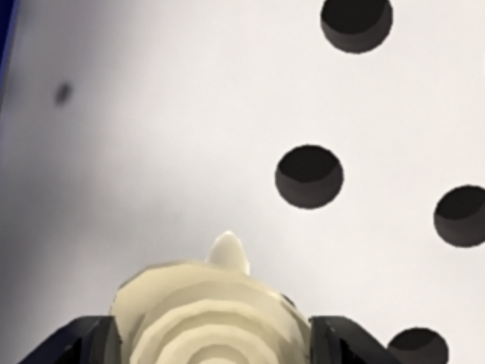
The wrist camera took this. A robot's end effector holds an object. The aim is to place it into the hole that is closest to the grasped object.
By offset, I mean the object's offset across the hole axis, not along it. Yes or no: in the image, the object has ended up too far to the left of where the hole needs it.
Yes
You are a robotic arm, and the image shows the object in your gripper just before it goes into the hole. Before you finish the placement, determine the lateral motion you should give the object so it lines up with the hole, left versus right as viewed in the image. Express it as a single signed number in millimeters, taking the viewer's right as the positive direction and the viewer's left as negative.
+10.9 mm
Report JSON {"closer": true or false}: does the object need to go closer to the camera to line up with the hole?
{"closer": false}
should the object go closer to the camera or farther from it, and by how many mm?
farther from the camera, 5.5 mm
